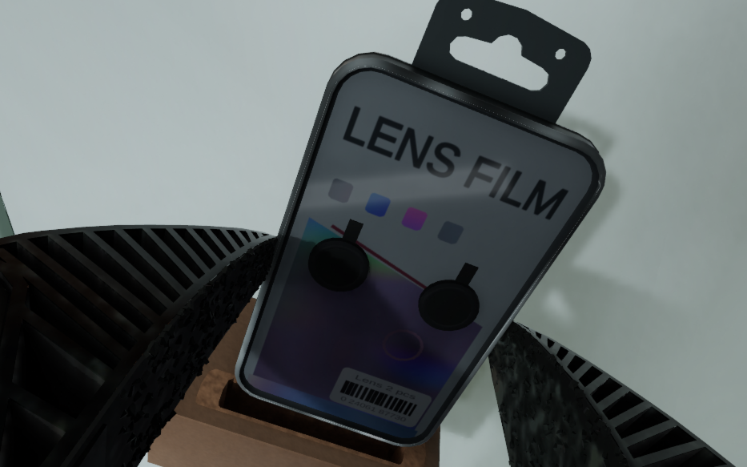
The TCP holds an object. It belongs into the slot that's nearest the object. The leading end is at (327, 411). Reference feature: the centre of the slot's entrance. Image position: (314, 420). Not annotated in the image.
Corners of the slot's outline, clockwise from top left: (229, 376), (406, 433), (403, 465), (215, 405)
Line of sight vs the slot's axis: 29.3°
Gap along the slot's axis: 11 mm
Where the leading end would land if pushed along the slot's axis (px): (318, 430)
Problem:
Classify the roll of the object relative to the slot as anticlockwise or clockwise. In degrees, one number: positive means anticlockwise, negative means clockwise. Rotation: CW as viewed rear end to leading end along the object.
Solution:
0.8
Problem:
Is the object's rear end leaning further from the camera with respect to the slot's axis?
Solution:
Yes
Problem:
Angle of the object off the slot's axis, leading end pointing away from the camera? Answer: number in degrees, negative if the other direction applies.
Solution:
-8.7
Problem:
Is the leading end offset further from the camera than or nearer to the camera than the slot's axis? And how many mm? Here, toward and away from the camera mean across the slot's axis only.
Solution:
2 mm nearer
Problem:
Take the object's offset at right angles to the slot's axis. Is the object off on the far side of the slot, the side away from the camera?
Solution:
No
